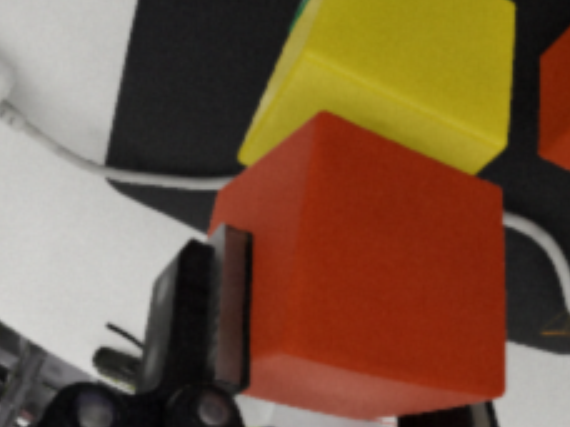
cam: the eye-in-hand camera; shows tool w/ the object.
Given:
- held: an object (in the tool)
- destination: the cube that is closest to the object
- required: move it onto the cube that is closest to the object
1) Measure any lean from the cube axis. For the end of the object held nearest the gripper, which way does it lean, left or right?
right
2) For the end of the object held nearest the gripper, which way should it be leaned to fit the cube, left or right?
left
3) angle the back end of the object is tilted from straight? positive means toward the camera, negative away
-4°
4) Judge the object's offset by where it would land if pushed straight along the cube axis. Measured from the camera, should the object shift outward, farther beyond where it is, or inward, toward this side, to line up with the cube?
Inward
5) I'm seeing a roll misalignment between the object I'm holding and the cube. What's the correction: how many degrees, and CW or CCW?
11° CCW
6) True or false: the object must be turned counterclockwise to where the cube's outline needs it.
True
